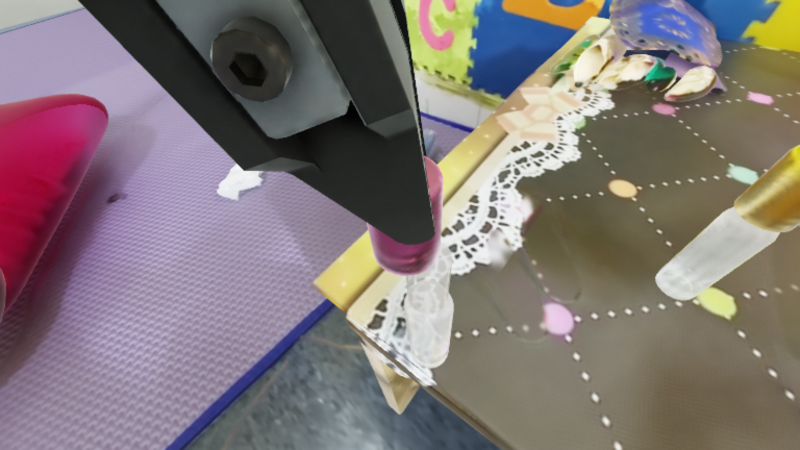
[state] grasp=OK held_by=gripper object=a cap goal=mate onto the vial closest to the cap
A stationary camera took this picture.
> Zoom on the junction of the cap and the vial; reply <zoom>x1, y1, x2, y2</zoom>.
<zoom>330, 150, 490, 310</zoom>
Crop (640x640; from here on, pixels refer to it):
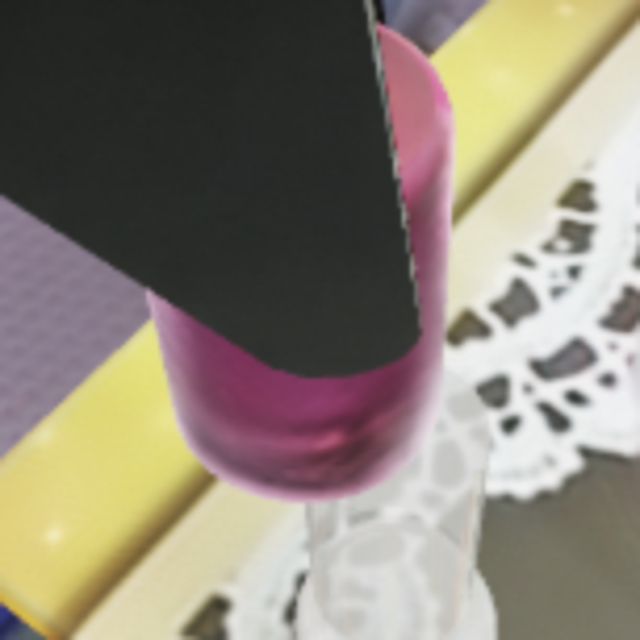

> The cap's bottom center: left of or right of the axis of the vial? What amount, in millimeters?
left, 5.5 mm
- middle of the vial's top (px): (393, 430)
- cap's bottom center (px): (306, 388)
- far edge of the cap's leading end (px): (306, 286)
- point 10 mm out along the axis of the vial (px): (395, 338)
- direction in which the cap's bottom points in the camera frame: [0.06, 0.65, 0.76]
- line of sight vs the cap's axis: 36.3°
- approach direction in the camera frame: [0.06, 0.62, 0.78]
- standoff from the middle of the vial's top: 4.5 mm
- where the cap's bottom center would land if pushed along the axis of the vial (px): (309, 427)
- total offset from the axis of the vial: 5.5 mm
